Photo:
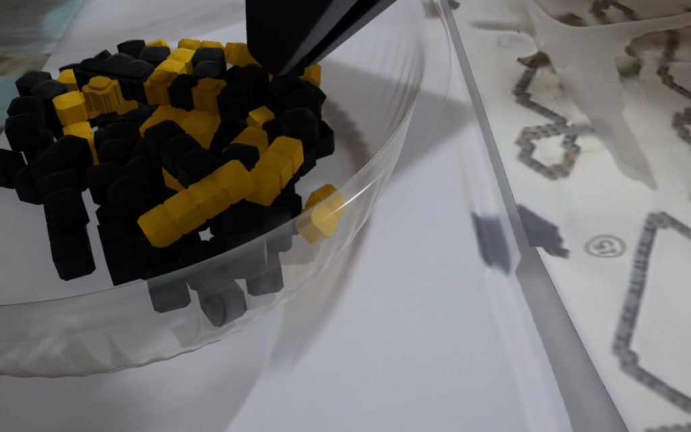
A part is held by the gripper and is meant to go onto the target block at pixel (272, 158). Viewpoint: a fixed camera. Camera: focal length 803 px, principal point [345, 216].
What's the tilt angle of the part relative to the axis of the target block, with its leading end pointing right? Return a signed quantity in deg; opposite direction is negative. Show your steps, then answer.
Leading end at [283, 71]
10 mm back along its center line: [287, 31]
If it were straight, that would be at [279, 34]
The difference has a component of 8.2 px right
At about 4.22 px/mm, that's 8.2 / 4.22 = 1.9 mm
Its back end leans asin(1.9 / 10) = 11° that way, so its leading end points left
Answer: -11
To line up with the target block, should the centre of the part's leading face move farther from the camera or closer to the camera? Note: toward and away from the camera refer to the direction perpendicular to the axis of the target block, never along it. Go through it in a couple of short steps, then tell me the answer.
Leading end at [283, 71], target block at [272, 158]
Gap along the axis ≈ 19.0 mm
Pushed straight on, it lands at [290, 133]
Its miss has a component of 22.9 px farther from the camera
Scale that way ≈ 2.37 px/mm
Offset = 22.9 / 2.37 = 9.7 mm
Answer: Closer
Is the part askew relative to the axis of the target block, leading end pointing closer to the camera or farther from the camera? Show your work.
Leading end at [283, 71]
10 mm back along its center line: [287, 31]
If it were straight, that would be at [279, 34]
The difference has a component of 3.7 px farther from the camera
At about 2.13 px/mm, that's 3.7 / 2.13 = 1.7 mm
Its back end leans asin(1.7 / 10) = 10° that way, so its leading end points closer to the camera
Answer: Closer
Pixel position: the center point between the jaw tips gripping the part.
[280, 63]
